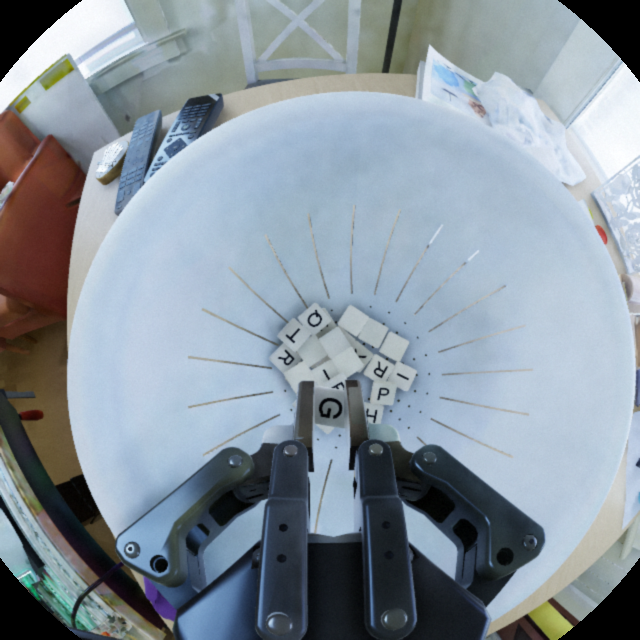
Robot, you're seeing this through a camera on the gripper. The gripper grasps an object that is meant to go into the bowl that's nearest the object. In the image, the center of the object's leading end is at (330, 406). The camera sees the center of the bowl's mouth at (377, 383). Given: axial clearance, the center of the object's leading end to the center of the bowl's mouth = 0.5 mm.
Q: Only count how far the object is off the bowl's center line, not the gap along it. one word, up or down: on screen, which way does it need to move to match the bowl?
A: up
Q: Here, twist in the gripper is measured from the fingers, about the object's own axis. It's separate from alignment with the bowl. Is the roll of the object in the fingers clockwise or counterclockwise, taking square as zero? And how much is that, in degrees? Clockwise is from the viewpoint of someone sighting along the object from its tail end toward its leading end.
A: clockwise, 11°
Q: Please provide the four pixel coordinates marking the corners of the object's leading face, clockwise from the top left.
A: (315, 384), (352, 391), (345, 427), (308, 420)
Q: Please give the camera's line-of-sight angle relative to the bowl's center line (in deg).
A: 12°
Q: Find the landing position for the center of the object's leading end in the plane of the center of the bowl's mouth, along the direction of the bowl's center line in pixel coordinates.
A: (330, 406)
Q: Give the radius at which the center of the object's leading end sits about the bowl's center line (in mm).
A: 27 mm
